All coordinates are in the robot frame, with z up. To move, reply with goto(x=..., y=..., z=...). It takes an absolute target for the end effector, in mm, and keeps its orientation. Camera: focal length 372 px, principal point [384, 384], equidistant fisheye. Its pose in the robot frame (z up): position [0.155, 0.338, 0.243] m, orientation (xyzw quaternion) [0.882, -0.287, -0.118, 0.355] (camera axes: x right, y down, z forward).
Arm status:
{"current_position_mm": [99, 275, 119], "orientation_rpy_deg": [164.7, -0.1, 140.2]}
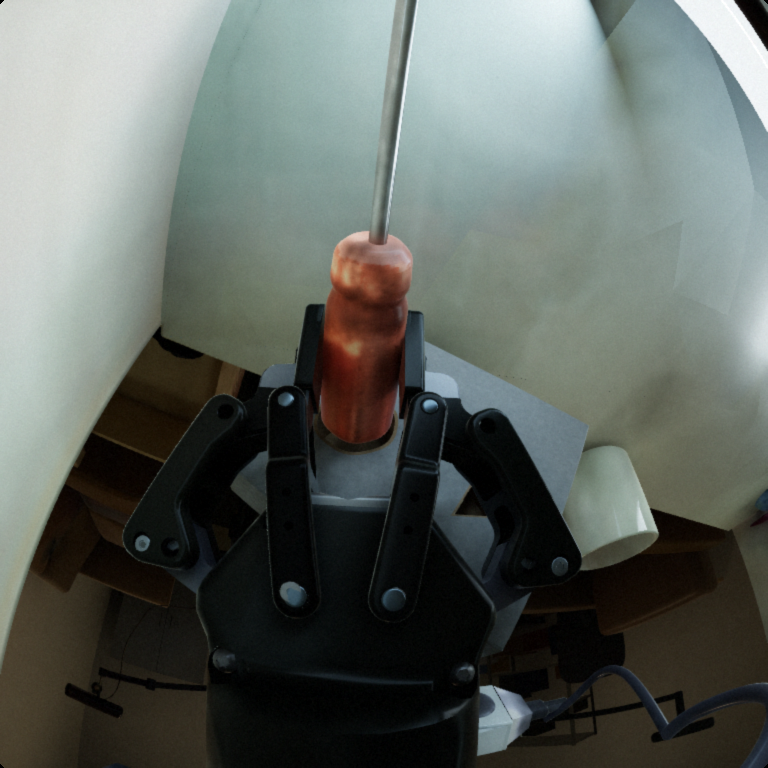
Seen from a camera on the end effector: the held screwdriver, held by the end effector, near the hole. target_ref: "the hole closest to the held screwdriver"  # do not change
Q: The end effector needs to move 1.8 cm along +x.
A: goto(x=117, y=275, z=119)
